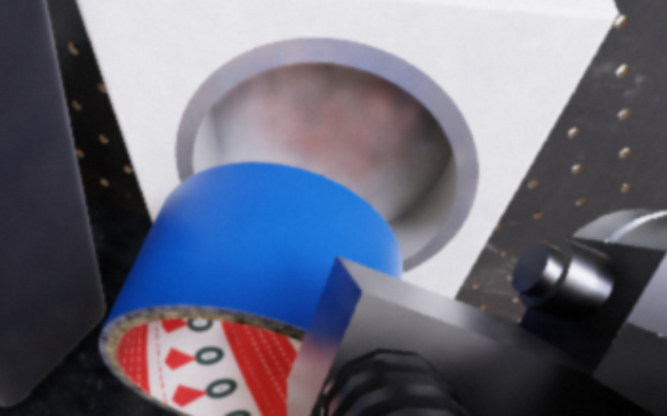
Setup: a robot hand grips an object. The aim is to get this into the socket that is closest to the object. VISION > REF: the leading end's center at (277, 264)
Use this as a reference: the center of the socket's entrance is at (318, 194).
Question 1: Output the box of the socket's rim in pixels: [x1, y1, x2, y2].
[193, 62, 457, 276]
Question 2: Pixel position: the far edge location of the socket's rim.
(298, 272)
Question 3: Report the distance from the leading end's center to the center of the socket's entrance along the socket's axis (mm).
17.3
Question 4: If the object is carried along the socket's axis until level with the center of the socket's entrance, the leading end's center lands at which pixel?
(286, 227)
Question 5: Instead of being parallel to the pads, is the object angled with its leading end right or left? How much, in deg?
3 degrees left
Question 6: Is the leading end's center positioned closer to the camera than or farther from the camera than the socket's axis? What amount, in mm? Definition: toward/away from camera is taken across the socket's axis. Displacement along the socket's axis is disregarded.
18.6 mm farther
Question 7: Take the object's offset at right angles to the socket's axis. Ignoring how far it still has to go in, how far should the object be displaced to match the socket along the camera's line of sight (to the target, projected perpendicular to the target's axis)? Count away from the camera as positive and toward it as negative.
-18.6 mm
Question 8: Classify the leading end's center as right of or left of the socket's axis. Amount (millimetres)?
8.4 mm left
